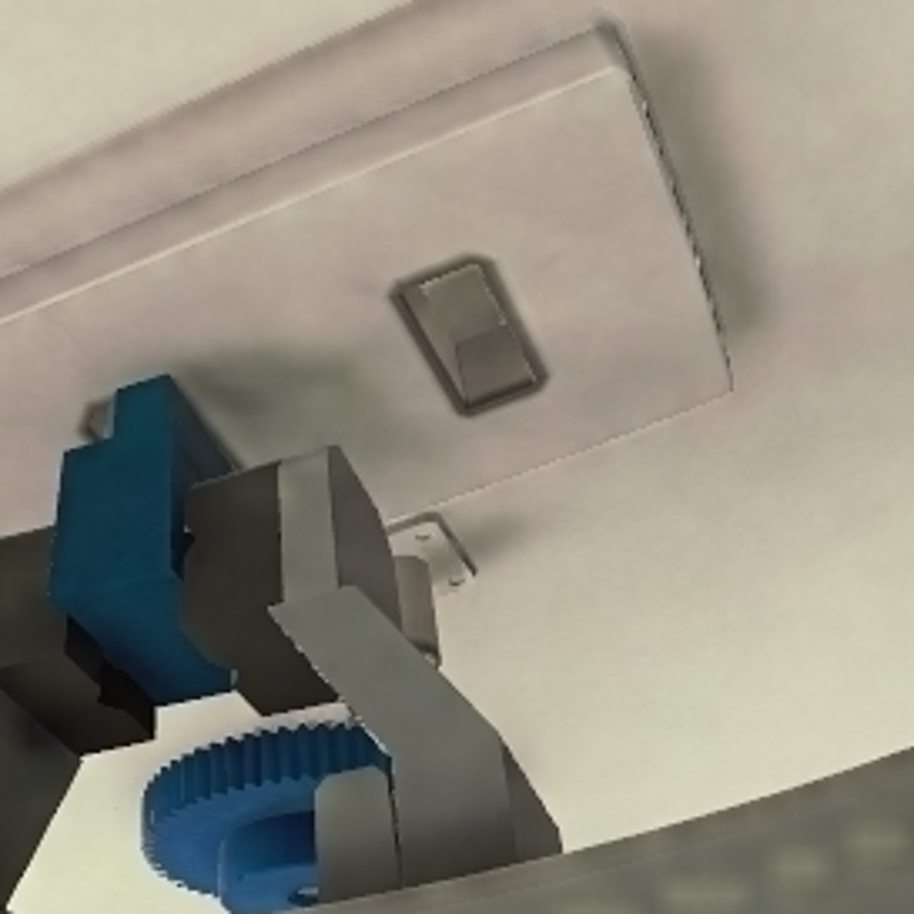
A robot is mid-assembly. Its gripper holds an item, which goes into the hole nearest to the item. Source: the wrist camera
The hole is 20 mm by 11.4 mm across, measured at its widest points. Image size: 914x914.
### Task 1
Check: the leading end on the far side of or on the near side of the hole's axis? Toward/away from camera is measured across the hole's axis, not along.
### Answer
Near side

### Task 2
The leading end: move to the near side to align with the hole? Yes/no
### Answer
No

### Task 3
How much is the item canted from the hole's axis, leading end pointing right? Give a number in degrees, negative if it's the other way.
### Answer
+1

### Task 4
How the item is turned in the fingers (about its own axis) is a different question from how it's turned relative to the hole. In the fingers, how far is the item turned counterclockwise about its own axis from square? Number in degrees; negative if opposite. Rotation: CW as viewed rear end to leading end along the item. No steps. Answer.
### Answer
0

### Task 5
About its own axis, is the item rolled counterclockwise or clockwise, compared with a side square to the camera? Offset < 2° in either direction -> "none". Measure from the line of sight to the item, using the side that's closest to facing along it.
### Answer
Counterclockwise

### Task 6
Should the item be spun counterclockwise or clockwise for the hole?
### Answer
Counterclockwise

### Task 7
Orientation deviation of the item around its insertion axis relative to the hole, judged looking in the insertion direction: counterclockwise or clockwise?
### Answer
clockwise

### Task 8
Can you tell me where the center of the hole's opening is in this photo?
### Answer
(165, 455)

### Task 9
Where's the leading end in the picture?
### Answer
(169, 434)

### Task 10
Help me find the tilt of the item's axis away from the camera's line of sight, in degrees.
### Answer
48°

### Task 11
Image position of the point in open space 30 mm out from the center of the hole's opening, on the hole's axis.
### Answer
(161, 681)

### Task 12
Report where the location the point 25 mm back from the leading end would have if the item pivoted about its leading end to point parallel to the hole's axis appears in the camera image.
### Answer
(166, 636)

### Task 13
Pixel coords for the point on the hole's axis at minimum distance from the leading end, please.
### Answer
(164, 498)

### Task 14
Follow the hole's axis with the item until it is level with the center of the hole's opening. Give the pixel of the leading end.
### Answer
(169, 390)
